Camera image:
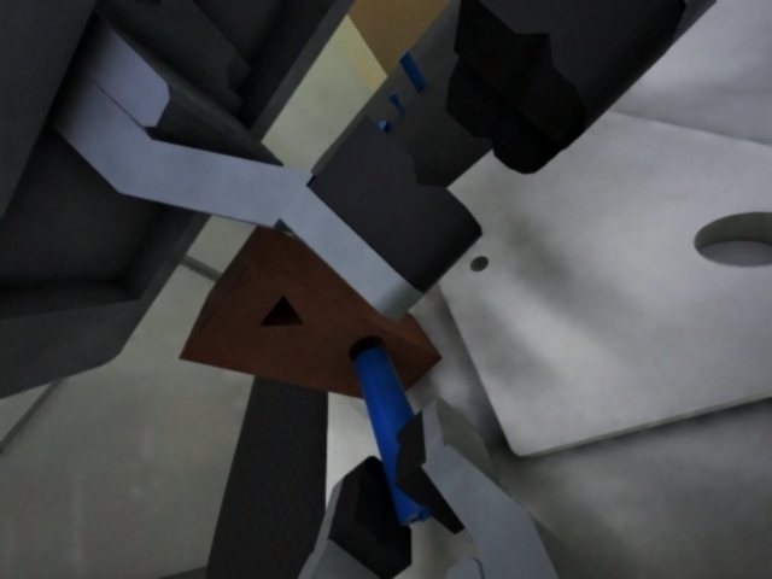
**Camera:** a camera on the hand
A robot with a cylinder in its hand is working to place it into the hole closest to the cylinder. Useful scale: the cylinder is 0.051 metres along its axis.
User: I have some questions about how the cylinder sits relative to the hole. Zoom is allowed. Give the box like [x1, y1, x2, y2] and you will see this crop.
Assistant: [280, 310, 450, 480]
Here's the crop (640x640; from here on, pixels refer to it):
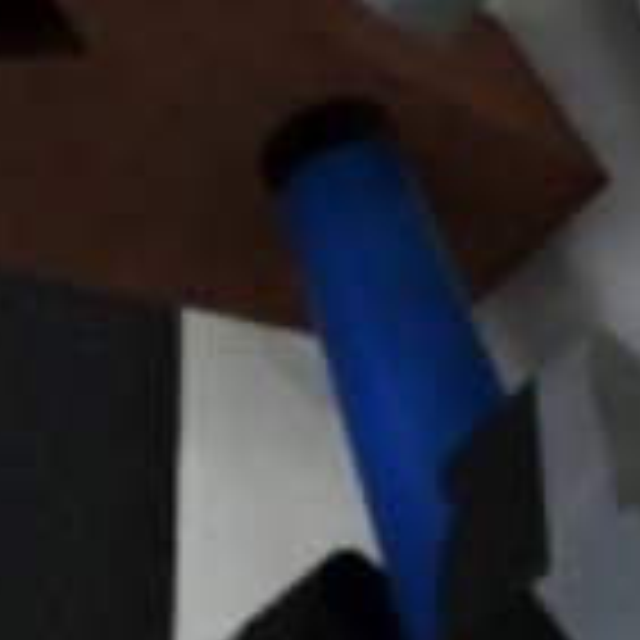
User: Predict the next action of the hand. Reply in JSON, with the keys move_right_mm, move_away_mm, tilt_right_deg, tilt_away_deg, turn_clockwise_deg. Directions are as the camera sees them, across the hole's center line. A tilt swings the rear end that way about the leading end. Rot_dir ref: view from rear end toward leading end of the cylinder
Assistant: {"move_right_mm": -0.1, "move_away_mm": -3.9, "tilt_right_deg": 1, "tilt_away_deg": 1, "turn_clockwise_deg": 0}
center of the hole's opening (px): (331, 151)
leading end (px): (344, 184)
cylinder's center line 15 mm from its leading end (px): (387, 301)
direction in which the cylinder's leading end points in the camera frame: [-0.33, -0.53, 0.78]
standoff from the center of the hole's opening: 1.8 mm
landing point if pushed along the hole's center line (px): (339, 172)
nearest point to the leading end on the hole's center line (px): (336, 164)
